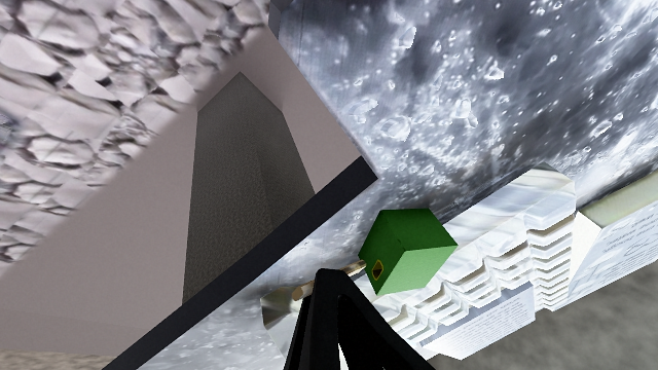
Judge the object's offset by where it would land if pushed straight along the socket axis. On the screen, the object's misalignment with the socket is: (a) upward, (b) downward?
(a) upward
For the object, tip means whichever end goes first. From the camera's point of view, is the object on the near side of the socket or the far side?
The near side.
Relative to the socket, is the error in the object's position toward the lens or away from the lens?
Toward the lens
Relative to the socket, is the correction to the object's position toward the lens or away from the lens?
Away from the lens
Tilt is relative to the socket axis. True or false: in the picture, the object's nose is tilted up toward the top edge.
True
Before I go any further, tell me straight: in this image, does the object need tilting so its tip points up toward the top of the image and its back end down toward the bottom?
No
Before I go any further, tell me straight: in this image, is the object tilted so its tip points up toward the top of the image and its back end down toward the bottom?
Yes
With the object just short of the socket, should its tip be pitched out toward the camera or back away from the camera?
Out toward the camera
